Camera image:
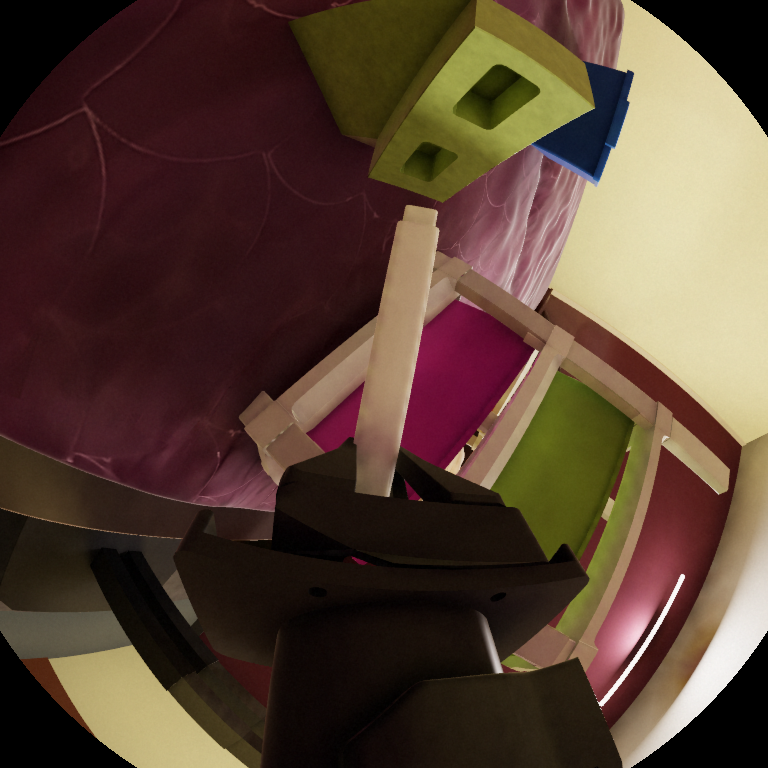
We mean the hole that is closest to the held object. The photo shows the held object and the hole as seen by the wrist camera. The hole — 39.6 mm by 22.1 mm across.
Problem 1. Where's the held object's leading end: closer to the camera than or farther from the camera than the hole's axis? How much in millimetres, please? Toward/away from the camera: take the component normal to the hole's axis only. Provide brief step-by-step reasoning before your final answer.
Leading end at [419, 223], hole at [427, 163]
Gap along the axis ≈ 41.6 mm
Pushed straight in, it lands at [430, 163]
Its miss has a component of 0.6 px closer to the camera
Scale that way ≈ 0.91 px/mm
Offset = 0.6 / 0.91 = 0.7 mm
=> 0.7 mm closer

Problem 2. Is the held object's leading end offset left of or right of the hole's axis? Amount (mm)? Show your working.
Leading end at [419, 223], hole at [427, 163]
Gap along the axis ≈ 41.6 mm
Pushed straight in, it lands at [430, 163]
Its miss has a component of 3.4 px right
Scale that way ≈ 1.73 px/mm
Offset = 3.4 / 1.73 = 2.0 mm
=> 2.0 mm right

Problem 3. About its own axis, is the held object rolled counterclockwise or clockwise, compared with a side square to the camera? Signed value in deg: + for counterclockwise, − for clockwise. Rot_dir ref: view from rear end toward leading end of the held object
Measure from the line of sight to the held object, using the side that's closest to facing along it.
+1

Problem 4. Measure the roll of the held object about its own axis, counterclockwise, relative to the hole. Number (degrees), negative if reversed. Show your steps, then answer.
Across its leading end, its midline runs from [404, 220] to [434, 226]
Matched to the hole, that would run from [405, 218] to [432, 228]
So it's rolled about 21° counterclockwise
=> +21

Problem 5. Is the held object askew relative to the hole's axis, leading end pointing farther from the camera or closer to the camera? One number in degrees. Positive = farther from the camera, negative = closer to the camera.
+6

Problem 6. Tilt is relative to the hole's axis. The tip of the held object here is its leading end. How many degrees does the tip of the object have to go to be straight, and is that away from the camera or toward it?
6°, toward the camera
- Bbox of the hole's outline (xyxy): [397, 140, 460, 182]
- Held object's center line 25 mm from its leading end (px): [412, 263]
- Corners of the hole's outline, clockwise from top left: [423, 140], [460, 155], [429, 182], [397, 171]
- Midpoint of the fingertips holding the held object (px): [371, 452]
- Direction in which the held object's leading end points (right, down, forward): [0.19, -0.98, 0.00]
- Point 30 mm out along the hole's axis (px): [419, 205]
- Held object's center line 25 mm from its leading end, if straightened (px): [411, 265]
